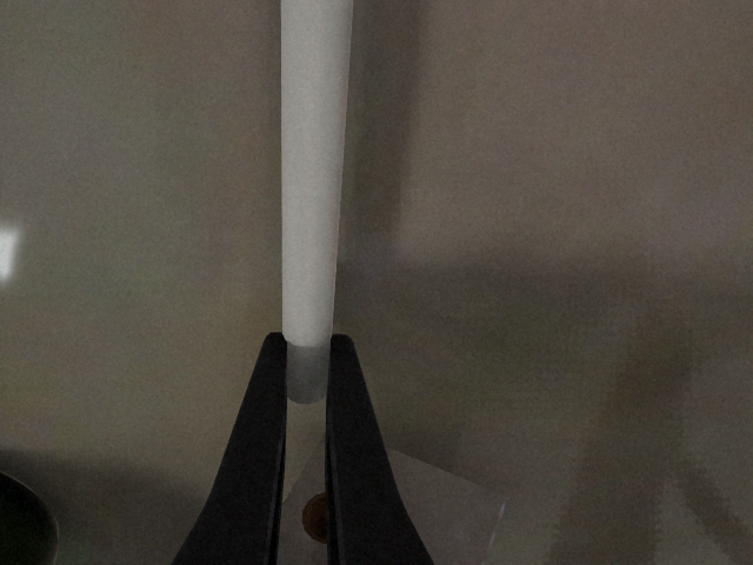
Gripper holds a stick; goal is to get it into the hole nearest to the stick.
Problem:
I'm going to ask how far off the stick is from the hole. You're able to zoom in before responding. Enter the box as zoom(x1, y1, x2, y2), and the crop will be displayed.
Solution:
zoom(70, 185, 450, 565)
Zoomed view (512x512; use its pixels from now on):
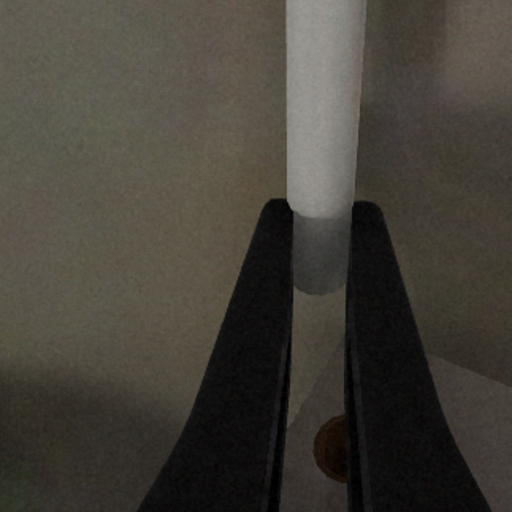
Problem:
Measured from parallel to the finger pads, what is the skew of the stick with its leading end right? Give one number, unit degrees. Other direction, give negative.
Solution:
0.1
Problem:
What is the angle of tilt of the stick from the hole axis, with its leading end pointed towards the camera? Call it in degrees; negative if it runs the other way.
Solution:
-0.1
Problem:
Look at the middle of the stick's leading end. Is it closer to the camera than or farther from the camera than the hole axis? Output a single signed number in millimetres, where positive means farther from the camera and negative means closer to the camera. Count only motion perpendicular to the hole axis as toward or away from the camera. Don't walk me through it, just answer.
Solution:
3.1
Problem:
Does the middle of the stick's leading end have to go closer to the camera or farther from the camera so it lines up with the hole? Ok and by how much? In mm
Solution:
closer, 3.1 mm
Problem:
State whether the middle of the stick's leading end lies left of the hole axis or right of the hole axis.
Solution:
left
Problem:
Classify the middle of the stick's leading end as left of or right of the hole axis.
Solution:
left
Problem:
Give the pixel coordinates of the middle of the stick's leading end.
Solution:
[318, 274]
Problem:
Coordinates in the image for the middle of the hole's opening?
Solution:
[351, 447]
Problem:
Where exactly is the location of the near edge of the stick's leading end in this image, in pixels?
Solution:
[317, 299]
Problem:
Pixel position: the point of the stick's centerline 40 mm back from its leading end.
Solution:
[325, 27]
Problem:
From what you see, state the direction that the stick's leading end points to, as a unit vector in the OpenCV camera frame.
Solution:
[-0.08, 0.72, 0.69]
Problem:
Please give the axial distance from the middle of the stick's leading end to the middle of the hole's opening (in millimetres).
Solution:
38.5 mm
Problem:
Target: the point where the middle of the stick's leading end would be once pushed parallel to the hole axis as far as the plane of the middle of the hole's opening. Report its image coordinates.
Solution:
[316, 428]
